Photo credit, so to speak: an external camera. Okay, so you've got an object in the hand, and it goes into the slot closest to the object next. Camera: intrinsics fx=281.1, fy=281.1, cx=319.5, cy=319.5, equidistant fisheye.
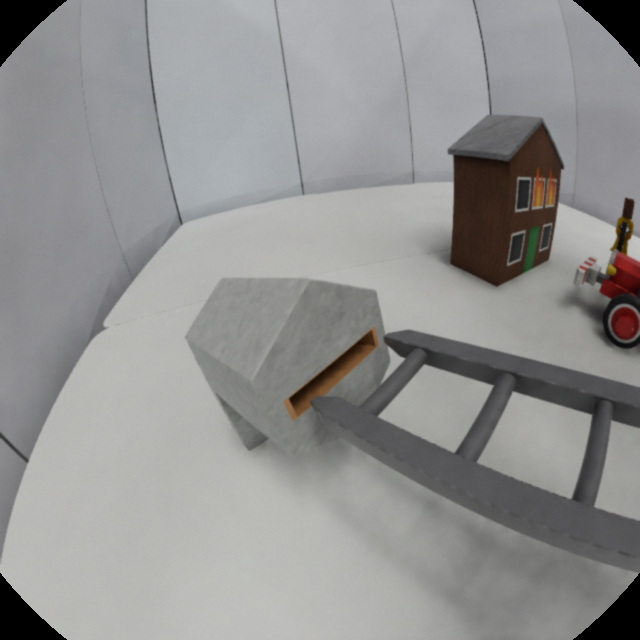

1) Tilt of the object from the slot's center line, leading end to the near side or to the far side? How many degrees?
far side, 1°
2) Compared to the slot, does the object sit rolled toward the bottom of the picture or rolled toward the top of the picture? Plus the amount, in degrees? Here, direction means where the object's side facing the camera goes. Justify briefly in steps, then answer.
Across its leading end, its midline runs from [309, 404] to [388, 335]
Matched to the slot, that would run from [308, 402] to [388, 337]
So it's rolled about 3° toward the bottom of the picture
Final answer: down, 3°
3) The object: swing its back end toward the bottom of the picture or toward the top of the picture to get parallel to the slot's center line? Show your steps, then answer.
Leading end at [353, 367]
50 mm back along its center line: [542, 436]
If it were straight, that would be at [547, 421]
The difference has a component of 15.8 px toward the bottom of the picture
At about 5.38 px/mm, that's 15.8 / 5.38 = 2.9 mm
Its back end leans asin(2.9 / 50) = 3° that way, so its leading end points toward the top of the picture
Final answer: up
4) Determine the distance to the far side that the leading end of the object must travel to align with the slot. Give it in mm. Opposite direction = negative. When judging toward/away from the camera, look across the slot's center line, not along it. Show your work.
Leading end at [353, 367], slot at [338, 369]
Gap along the axis ≈ 7.3 mm
Pushed straight in, it lands at [334, 361]
Its miss has a component of 6.7 px to the near side
Scale that way ≈ 2.27 px/mm
Offset = 6.7 / 2.27 = 3.0 mm
Final answer: 3.0
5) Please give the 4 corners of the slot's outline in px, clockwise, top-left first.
[288, 398], [371, 329], [375, 347], [297, 416]
